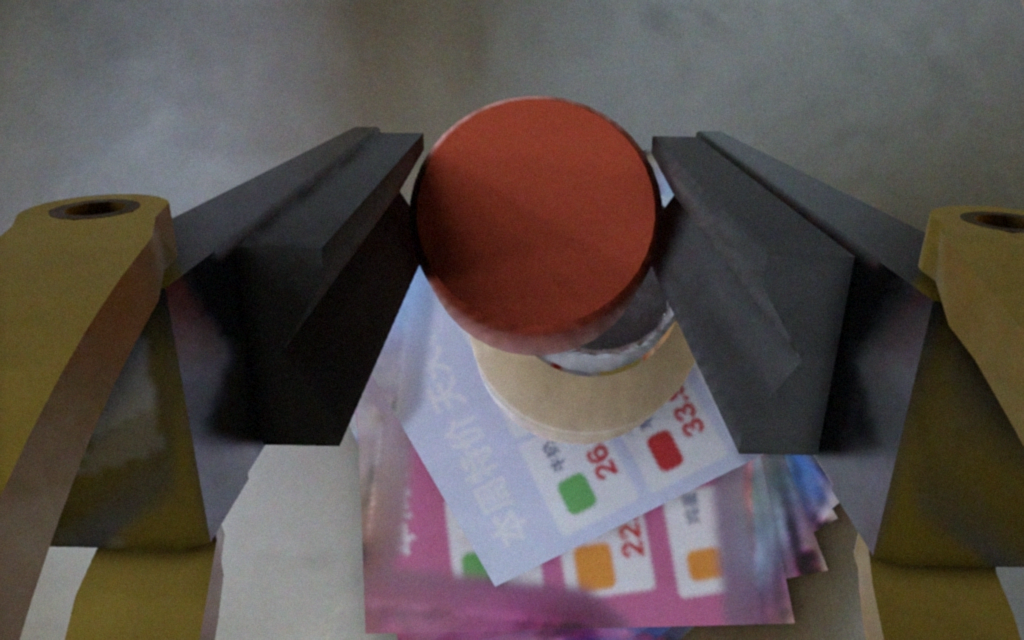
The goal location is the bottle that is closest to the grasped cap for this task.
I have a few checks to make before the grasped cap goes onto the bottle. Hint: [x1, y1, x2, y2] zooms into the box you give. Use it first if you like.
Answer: [300, 70, 800, 570]
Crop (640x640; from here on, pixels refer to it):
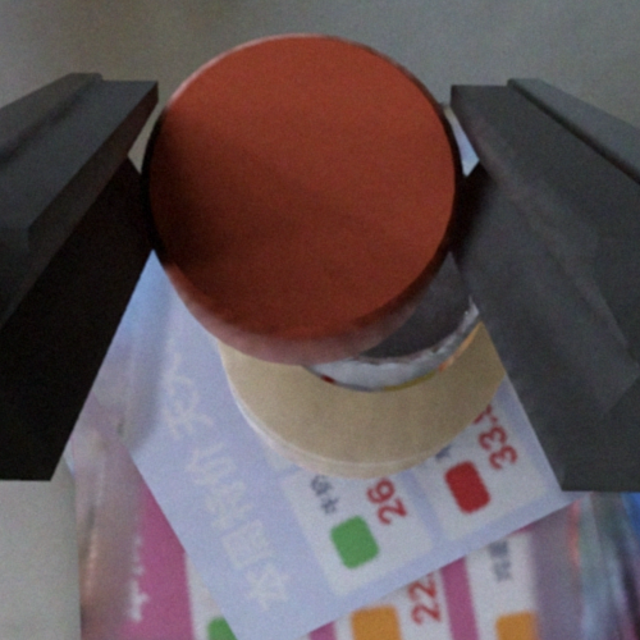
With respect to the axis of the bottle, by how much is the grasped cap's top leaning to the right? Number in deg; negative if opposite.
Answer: 0
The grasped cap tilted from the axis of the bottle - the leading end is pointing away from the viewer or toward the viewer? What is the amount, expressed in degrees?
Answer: 0°
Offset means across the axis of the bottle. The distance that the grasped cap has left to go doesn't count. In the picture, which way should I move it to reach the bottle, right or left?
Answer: right
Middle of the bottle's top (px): (380, 253)
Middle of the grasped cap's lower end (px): (301, 226)
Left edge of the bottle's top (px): (261, 239)
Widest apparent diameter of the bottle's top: 241 px
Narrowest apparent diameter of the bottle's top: 229 px
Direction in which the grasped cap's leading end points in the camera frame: [0.03, 0.20, 0.98]
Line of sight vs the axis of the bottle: 16°
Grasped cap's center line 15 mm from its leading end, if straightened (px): (300, 192)
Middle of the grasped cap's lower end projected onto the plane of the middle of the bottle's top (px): (301, 243)
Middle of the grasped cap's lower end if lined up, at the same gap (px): (385, 237)
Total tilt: 0°
